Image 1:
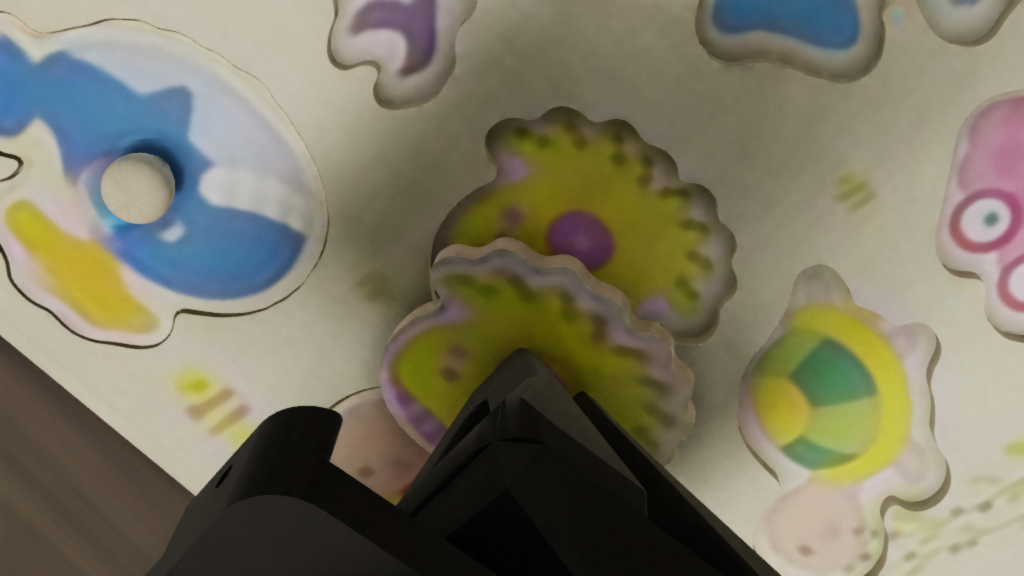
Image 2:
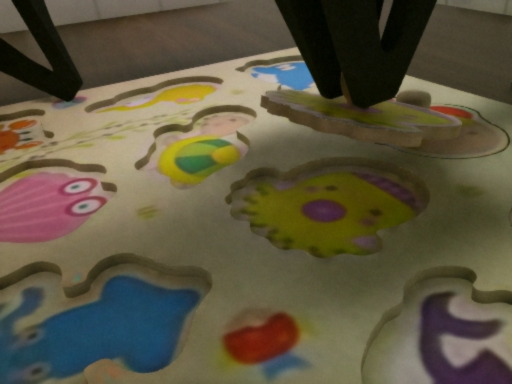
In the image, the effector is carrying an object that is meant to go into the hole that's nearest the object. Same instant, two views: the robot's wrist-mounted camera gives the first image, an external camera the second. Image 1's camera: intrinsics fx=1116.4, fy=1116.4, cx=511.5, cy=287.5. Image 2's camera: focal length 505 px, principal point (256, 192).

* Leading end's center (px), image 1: (534, 371)
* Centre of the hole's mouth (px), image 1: (580, 255)
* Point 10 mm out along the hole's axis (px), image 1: (580, 278)
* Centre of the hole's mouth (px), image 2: (323, 198)
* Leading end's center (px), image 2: (357, 119)
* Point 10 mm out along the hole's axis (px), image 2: (322, 168)
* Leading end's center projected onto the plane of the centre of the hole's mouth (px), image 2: (356, 176)
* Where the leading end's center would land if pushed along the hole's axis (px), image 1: (538, 322)

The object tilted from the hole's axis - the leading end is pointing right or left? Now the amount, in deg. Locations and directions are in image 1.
9° right

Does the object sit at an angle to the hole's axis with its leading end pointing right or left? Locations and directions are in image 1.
Right

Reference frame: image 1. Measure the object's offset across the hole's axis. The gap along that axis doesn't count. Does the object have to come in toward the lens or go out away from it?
in

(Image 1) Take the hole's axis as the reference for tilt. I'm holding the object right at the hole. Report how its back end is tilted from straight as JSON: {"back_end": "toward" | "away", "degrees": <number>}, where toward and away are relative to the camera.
{"back_end": "away", "degrees": 12}
